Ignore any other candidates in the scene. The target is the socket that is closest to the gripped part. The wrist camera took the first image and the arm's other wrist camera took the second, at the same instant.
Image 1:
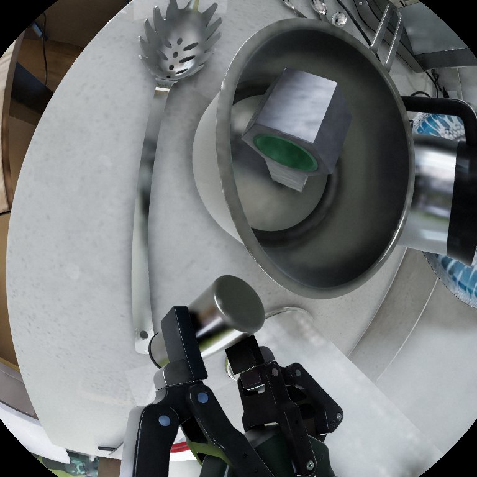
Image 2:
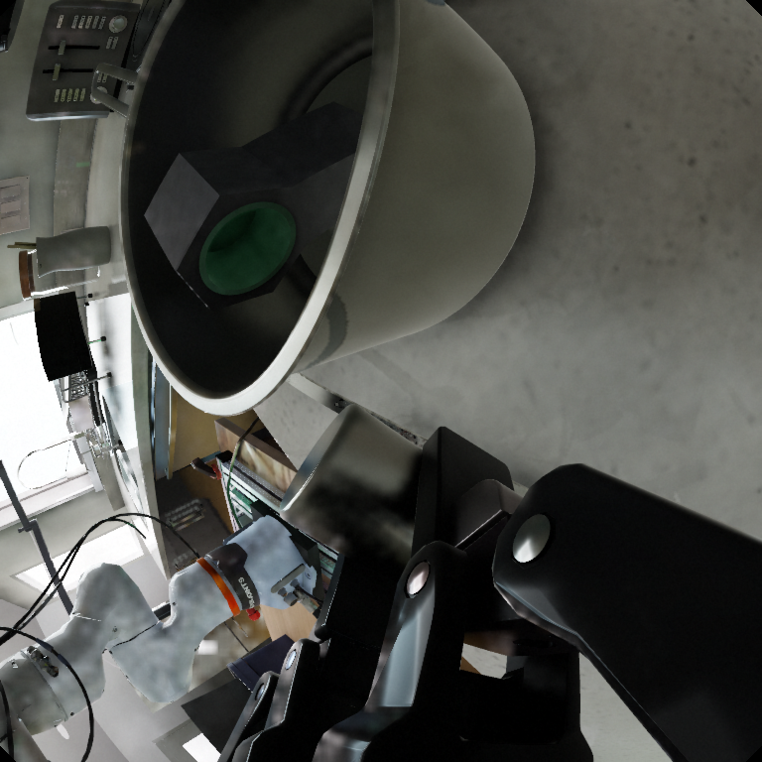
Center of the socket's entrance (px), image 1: (284, 154)
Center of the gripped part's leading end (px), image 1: (242, 301)
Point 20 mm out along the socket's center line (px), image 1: (270, 183)
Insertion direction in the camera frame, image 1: [0.42, -0.90, -0.10]
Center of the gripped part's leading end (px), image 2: (312, 457)
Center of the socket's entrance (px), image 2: (249, 251)
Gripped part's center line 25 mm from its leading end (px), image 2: (400, 512)
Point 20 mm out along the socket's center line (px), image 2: (276, 281)
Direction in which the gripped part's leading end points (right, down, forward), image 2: [-0.81, -0.58, -0.14]
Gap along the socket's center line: 79 mm
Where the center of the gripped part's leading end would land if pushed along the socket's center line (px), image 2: (178, 264)
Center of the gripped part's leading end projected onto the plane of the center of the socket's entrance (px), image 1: (314, 147)

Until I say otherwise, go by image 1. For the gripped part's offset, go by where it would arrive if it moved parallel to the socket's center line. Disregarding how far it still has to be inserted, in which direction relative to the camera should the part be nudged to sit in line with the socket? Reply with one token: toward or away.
away

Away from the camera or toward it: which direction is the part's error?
Toward the camera.

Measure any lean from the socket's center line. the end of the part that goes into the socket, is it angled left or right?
right

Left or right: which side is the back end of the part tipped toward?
Left

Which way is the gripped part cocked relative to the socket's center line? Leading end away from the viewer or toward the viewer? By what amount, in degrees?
Toward, 20°

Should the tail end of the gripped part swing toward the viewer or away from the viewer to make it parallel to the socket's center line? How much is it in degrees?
Toward, 20°

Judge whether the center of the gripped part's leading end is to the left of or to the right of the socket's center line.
Right
